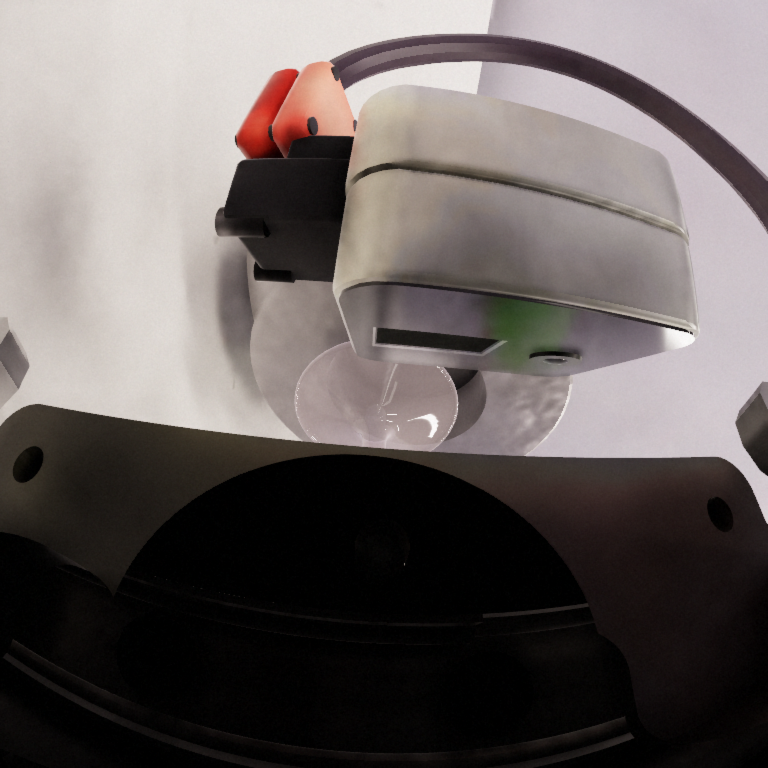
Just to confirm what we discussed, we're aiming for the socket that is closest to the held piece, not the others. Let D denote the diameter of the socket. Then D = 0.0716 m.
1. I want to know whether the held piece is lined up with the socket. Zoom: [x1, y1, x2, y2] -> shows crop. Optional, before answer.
[250, 220, 580, 550]
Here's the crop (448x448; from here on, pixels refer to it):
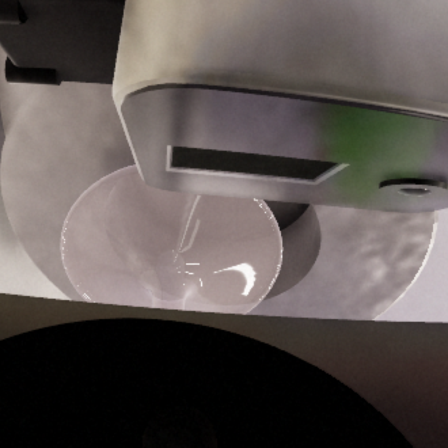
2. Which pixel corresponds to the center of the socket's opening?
(210, 238)
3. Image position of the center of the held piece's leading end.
(171, 254)
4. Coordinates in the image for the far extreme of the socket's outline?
(194, 301)
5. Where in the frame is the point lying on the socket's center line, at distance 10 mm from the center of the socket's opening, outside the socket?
(206, 261)
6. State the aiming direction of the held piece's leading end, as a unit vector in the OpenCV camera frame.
[0.02, -0.60, 0.80]
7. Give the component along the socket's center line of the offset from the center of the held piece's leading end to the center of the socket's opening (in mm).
9 mm
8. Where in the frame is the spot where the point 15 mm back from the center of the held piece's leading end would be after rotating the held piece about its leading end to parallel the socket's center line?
(162, 291)
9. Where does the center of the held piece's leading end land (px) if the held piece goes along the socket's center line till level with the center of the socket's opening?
(176, 234)
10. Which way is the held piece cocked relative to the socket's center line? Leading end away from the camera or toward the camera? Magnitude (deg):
away, 9°
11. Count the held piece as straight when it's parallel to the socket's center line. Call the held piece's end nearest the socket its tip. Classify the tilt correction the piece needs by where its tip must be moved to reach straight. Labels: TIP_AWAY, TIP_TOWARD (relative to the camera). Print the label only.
TIP_TOWARD
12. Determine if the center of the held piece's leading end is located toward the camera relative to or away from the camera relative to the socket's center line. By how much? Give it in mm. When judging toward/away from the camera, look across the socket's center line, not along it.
away, 2 mm
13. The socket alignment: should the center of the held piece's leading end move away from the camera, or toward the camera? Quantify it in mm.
toward, 2 mm
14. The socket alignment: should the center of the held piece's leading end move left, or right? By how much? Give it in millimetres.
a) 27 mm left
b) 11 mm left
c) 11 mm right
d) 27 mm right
c
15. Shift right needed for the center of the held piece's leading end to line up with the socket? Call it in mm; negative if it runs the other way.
11
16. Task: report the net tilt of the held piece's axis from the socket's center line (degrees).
11°
